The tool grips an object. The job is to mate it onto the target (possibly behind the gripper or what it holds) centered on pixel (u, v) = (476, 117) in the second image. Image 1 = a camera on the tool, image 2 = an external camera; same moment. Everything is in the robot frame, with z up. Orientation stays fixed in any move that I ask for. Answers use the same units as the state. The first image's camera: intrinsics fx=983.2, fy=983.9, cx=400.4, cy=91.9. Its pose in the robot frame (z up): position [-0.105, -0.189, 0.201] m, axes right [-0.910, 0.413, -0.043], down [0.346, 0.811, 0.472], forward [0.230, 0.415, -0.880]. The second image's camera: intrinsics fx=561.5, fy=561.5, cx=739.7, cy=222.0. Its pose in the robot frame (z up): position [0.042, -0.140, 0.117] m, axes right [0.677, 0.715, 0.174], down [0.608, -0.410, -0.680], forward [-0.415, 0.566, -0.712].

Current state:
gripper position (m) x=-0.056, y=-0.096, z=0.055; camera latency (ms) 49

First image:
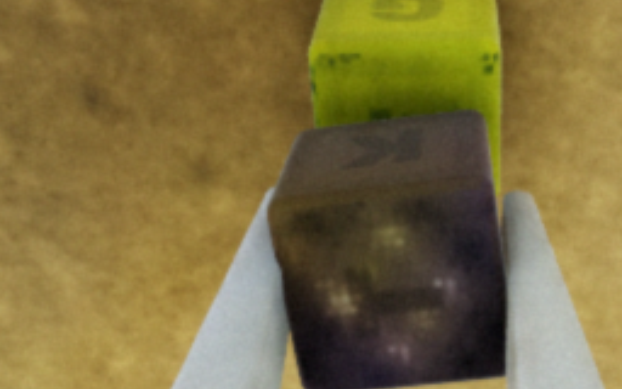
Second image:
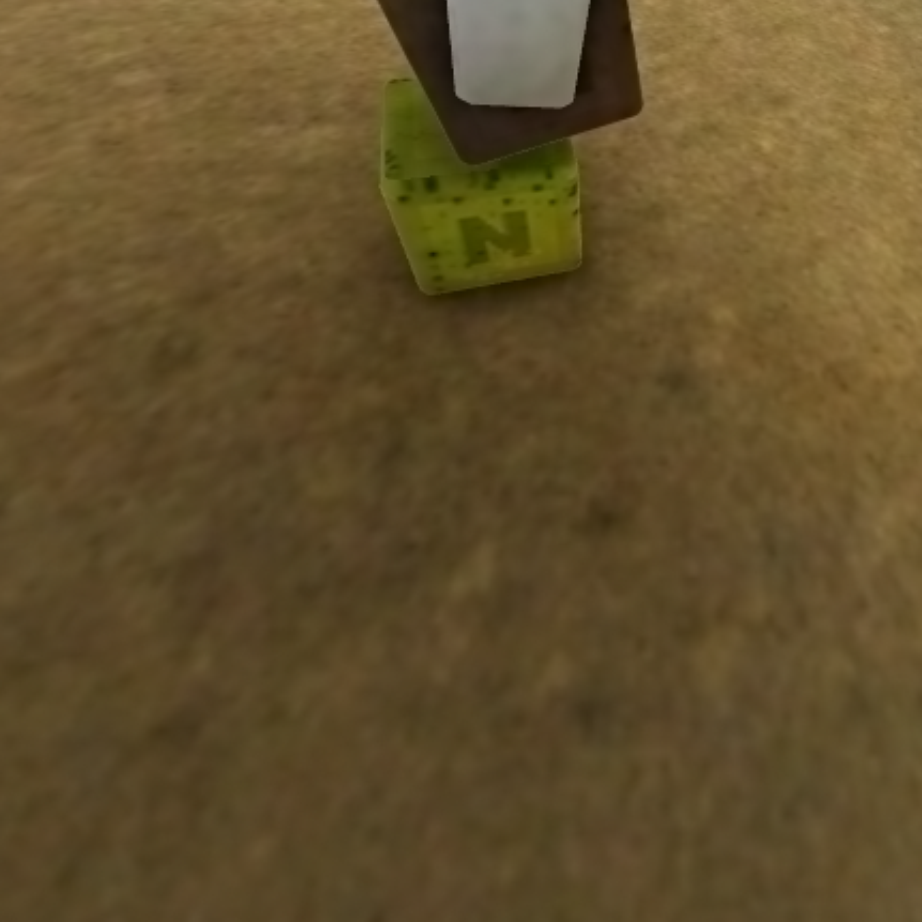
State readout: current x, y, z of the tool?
x=-0.056, y=-0.096, z=0.055
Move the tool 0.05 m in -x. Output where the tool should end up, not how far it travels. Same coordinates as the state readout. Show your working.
Now at x=-0.056, y=-0.096, z=0.055
Move by x=-0.050, y=0.000, z=0.000
x: -0.056 - 0.050 = -0.106
y: -0.096 + 0.000 = -0.096
z: 0.055 + 0.000 = 0.055
=> x=-0.106, y=-0.096, z=0.055
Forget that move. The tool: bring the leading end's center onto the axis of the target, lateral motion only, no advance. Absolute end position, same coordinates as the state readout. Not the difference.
x=-0.062, y=-0.107, z=0.055
